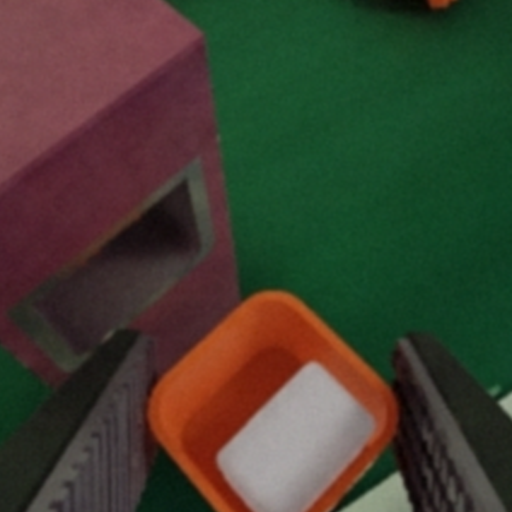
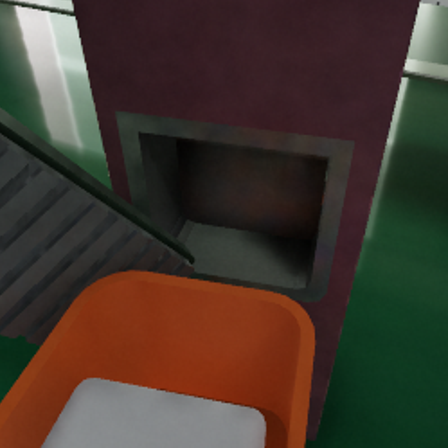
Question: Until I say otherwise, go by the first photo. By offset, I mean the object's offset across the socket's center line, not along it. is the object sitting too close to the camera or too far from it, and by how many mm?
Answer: too far from the camera, 11 mm
